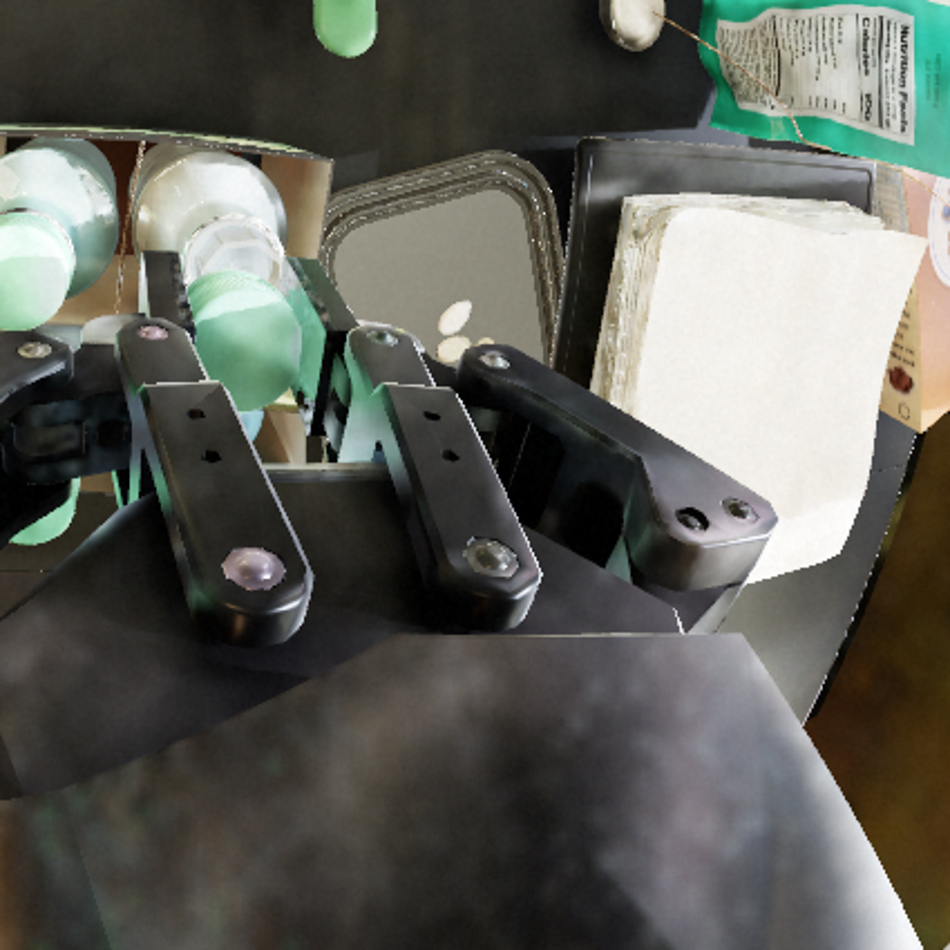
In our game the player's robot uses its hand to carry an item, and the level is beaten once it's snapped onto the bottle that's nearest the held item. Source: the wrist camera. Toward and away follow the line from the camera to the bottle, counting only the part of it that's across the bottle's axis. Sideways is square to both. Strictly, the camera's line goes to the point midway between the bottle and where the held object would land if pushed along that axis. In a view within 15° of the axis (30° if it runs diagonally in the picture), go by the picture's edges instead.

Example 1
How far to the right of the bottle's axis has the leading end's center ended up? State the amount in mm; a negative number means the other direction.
-8.0
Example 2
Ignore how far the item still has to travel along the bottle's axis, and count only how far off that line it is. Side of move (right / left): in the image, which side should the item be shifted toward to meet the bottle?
Right
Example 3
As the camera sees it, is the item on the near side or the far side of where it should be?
the far side
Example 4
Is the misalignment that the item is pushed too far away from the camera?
Yes
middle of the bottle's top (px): (244, 282)
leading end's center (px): (227, 326)
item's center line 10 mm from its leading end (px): (234, 340)
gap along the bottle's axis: 16.2 mm
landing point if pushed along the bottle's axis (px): (217, 306)
